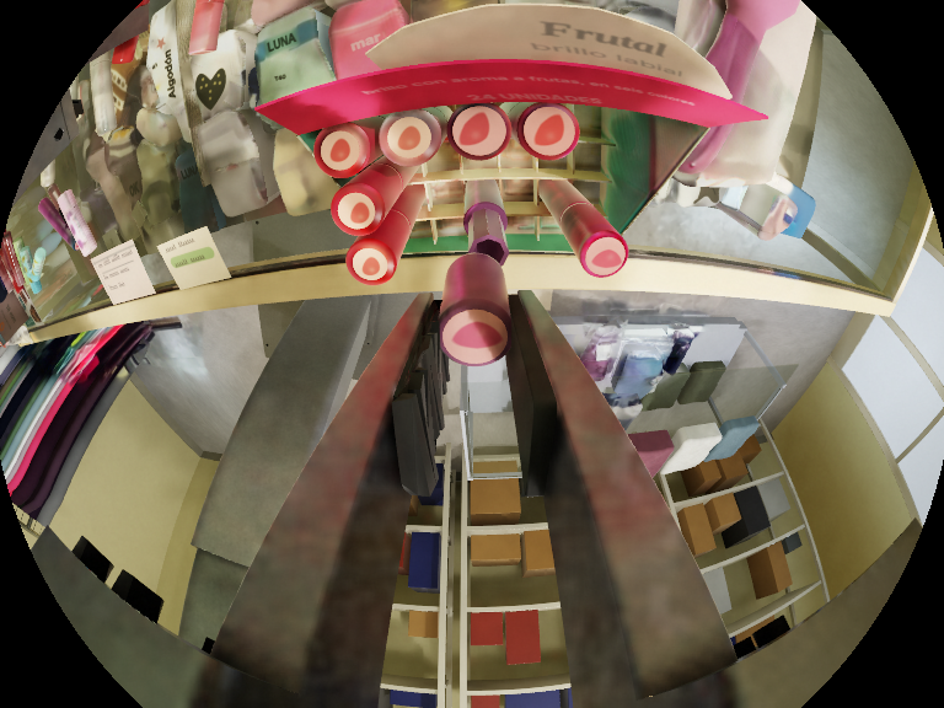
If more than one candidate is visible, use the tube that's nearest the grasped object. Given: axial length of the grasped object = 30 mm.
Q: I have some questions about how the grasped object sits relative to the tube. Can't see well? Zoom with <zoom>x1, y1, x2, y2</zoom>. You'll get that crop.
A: <zoom>360, 200, 590, 430</zoom>
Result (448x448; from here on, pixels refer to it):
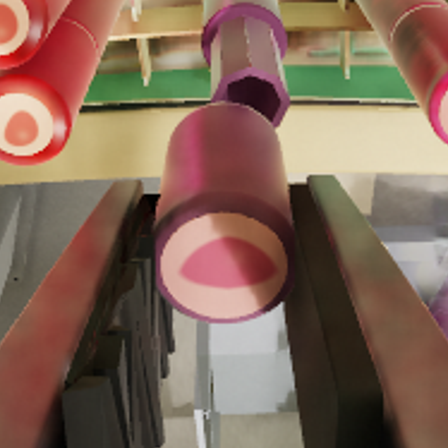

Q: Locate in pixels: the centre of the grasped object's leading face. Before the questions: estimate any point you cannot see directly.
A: (224, 154)

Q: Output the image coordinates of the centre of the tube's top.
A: (250, 103)

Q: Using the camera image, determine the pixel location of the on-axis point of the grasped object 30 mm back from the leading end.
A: (224, 267)

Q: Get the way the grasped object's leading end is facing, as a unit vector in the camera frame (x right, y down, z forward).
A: [0.01, -0.60, 0.80]

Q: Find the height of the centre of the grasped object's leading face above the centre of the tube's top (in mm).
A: 11.8 mm

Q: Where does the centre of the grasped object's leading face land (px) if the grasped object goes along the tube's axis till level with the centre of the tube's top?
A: (223, 118)

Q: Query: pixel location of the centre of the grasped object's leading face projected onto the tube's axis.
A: (254, 137)

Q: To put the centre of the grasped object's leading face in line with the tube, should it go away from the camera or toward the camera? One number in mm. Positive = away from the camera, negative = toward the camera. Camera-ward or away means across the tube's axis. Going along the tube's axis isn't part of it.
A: -2.6

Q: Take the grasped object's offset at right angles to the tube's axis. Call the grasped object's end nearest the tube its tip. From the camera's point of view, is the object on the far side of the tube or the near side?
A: The far side

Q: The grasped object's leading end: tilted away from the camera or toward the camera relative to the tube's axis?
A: away
